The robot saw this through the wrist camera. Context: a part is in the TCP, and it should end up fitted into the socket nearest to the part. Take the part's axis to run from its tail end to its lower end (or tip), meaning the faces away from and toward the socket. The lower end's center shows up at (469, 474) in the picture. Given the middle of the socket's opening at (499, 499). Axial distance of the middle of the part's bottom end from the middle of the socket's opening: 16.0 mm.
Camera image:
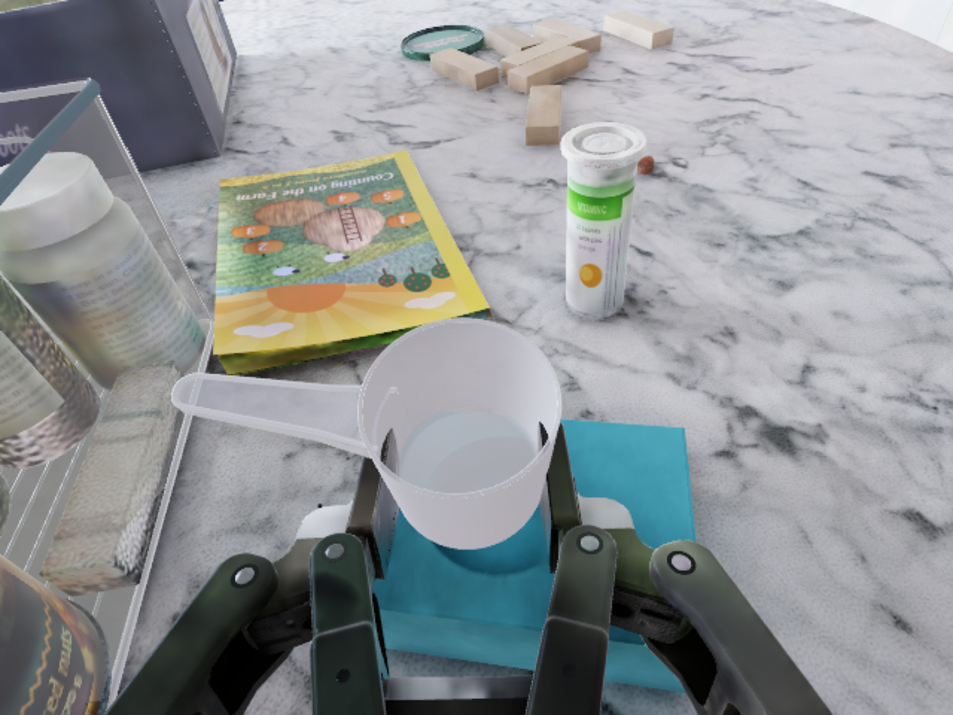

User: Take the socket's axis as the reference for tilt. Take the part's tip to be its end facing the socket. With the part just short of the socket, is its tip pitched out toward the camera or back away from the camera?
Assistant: Back away from the camera
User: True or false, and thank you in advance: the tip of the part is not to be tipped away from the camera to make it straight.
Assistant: True
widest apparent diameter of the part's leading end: 149 px
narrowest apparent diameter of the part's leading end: 142 px
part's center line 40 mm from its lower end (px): (461, 414)
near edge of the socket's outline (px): (512, 574)
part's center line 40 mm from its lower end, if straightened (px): (453, 384)
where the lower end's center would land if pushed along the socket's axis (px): (474, 502)
